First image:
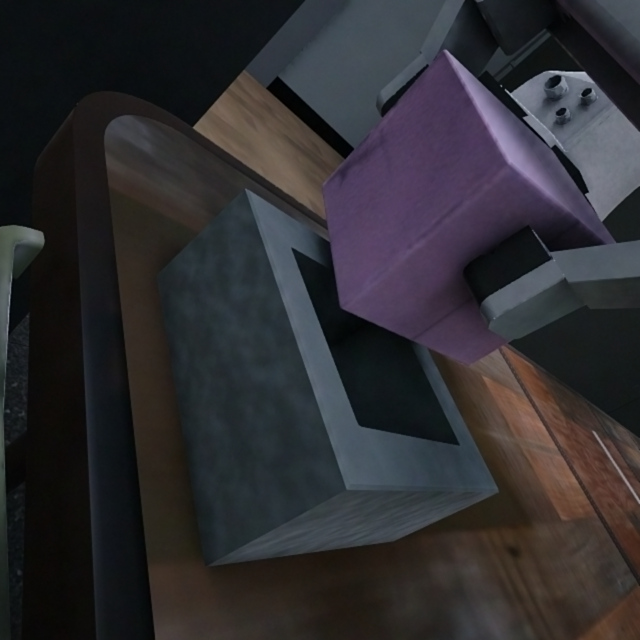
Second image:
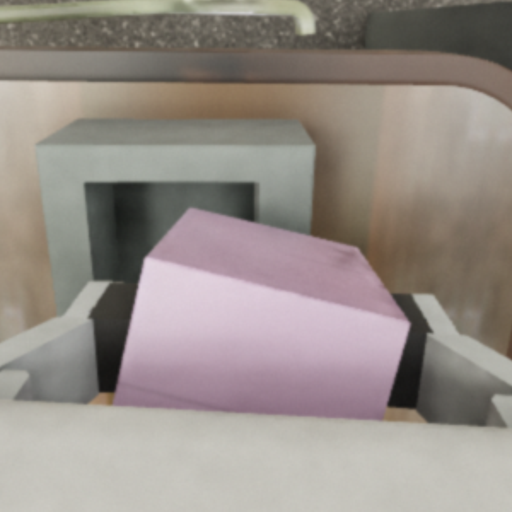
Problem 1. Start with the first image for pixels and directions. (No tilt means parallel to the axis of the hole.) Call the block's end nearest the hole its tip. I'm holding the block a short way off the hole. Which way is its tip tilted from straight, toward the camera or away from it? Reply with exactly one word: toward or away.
away
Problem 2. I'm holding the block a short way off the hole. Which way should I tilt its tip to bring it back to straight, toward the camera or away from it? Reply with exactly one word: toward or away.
toward
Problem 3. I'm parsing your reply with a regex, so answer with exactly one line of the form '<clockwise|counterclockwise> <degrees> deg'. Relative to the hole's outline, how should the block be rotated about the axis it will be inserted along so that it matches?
counterclockwise 13 deg
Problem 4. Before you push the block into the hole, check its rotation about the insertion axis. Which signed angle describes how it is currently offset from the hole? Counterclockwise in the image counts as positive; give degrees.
-13°
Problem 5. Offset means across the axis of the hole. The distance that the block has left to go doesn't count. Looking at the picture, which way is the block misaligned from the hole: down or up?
Up
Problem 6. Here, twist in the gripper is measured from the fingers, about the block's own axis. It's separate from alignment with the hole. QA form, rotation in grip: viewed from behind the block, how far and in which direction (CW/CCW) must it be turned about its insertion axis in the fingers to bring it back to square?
12° CCW
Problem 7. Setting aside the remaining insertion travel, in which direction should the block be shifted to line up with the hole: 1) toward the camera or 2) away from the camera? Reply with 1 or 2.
1
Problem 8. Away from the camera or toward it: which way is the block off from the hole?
away
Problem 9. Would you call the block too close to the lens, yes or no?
No
